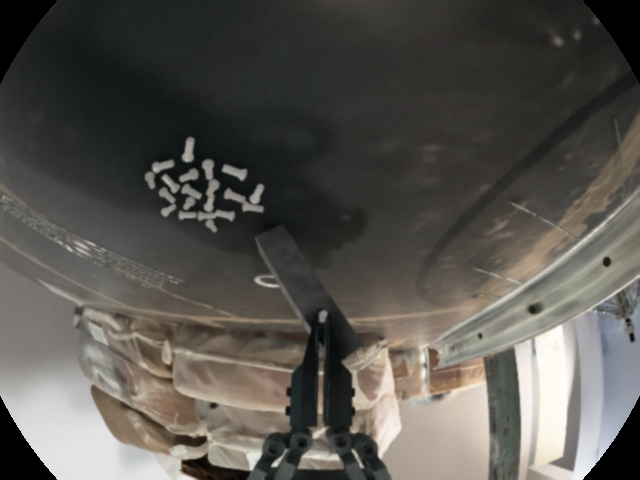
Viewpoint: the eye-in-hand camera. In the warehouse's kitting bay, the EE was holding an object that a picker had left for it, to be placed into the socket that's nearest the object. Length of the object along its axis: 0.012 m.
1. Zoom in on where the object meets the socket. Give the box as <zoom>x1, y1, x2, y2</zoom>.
<zoom>270, 250, 370, 350</zoom>
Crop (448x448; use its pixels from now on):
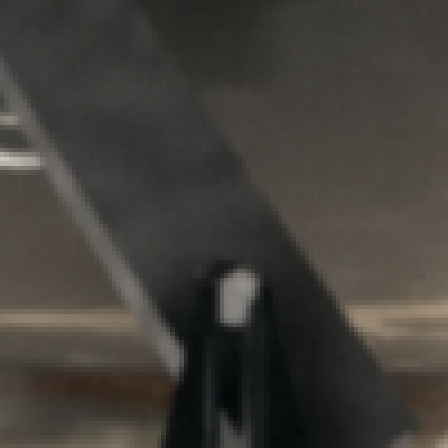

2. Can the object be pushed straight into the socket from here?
No. Shift the object 2.7 mm toward the top of the picture. Then push it straight in.
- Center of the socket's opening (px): [224, 287]
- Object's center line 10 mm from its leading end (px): [239, 289]
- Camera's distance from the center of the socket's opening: 14.2 cm

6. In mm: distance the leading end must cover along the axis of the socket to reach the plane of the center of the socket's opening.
Unclear when looking along the axis: about 0 to 14 mm. A look from the side would settle it.
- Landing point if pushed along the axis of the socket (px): [228, 308]
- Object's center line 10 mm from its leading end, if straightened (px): [241, 288]
